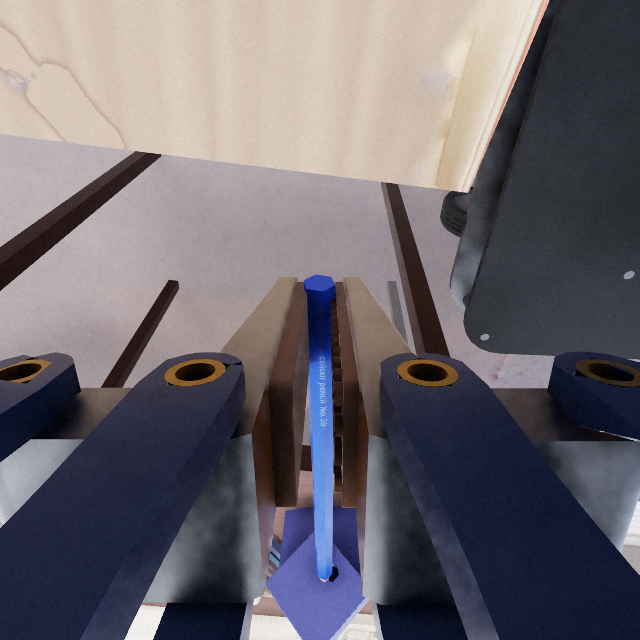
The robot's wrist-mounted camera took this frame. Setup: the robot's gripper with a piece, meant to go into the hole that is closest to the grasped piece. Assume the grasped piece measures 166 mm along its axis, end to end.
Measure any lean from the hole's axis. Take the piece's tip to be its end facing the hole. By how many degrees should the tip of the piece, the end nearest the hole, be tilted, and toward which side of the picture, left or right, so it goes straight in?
8° to the right
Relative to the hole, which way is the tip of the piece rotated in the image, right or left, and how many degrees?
Left, 8 degrees
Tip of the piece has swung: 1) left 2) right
1
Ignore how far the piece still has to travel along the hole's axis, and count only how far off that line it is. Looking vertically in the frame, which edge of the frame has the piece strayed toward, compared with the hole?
The bottom edge
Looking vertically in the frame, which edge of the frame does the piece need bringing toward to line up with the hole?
The top edge
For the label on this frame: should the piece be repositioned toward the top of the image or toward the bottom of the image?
Top
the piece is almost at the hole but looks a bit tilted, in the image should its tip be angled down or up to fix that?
its tip should be angled up.
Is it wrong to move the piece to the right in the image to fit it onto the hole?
No
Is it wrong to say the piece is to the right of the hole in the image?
Yes
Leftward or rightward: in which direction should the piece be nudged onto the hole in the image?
Rightward
